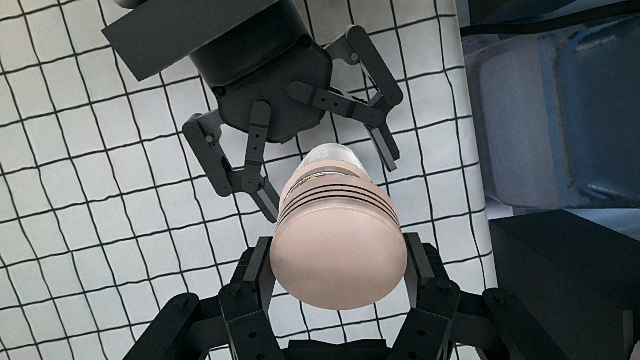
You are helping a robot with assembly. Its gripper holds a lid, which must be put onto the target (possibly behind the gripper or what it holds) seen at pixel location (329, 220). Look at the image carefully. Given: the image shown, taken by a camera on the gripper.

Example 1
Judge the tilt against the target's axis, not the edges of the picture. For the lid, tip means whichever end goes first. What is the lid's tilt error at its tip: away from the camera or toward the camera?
The tip is off by 19° toward the camera.
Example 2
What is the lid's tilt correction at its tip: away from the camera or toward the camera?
The tip needs 19° away from the camera.
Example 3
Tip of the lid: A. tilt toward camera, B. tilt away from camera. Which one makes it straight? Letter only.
B
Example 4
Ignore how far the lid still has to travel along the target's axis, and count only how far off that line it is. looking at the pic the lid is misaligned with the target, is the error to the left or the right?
to the right
